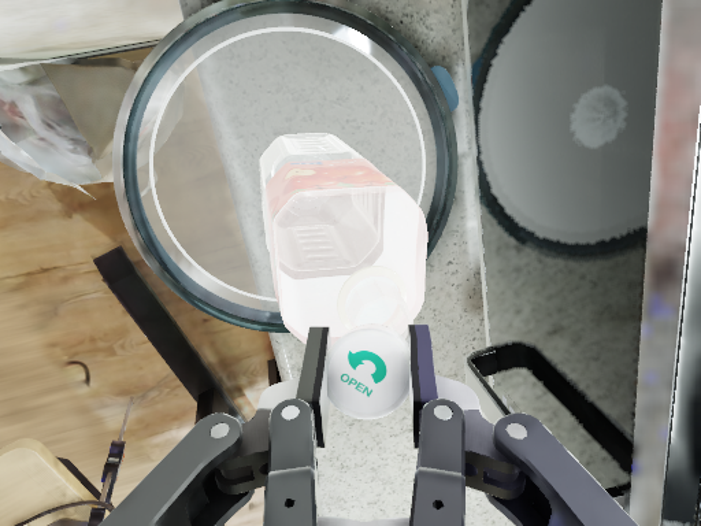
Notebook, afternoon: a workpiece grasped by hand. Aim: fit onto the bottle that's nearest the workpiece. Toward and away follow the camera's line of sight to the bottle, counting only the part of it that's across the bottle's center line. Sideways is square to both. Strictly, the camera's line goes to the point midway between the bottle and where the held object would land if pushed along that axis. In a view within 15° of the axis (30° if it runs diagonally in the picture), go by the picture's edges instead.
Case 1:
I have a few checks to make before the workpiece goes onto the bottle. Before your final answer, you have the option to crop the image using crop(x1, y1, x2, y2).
crop(260, 210, 490, 440)
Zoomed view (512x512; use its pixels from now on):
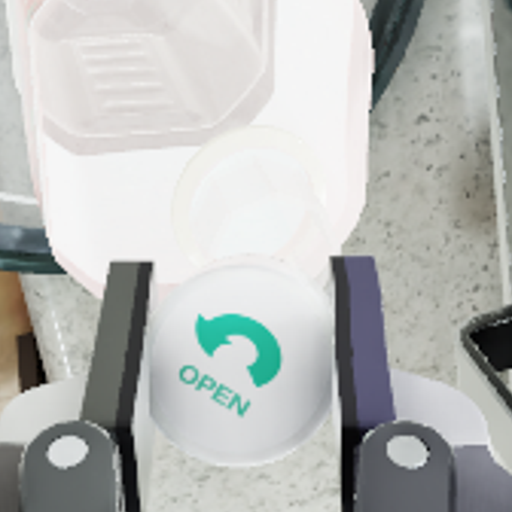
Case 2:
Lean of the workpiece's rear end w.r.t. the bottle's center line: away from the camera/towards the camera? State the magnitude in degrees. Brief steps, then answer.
Leading end at (248, 348)
20 mm back along its center line: (245, 363)
If it were straight, that would be at (278, 419)
The difference has a component of 53.9 px towards the camera
At about 5.44 px/mm, that's 53.9 / 5.44 = 9.9 mm
Its rear end leans asin(9.9 / 20) = 30° that way, so its leading end points away from the camera
So: towards, 30°
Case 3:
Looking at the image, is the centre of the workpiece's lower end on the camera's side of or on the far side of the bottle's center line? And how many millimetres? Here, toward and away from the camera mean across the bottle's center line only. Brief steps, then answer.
Leading end at (248, 348), bottle at (273, 256)
Gap along the axis ≈ 16.7 mm
Pushed straight on, it lands at (228, 298)
Its miss has a component of 18.7 px away from the camera
Scale that way ≈ 4.75 px/mm
Offset = 18.7 / 4.75 = 3.9 mm
So: far side, 3.9 mm
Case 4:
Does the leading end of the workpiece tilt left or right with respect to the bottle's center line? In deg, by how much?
right, 3°
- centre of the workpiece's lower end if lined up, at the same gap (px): (298, 303)
